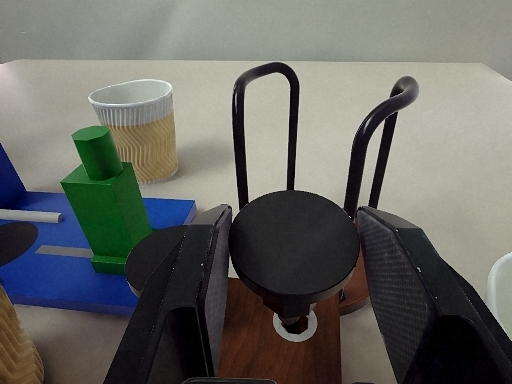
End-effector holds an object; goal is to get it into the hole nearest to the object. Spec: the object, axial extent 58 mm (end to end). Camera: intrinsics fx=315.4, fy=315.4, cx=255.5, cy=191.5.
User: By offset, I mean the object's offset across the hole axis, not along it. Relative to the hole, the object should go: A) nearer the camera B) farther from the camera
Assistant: B
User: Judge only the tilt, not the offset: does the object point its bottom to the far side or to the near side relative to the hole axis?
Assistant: Far side
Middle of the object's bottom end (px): (288, 316)
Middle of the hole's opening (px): (295, 320)
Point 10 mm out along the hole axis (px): (295, 307)
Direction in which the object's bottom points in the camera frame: [0.05, 0.71, 0.70]
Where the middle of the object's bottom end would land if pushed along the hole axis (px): (288, 325)
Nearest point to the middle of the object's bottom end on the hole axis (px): (295, 311)
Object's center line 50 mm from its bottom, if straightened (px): (291, 230)
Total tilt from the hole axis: 9.8°
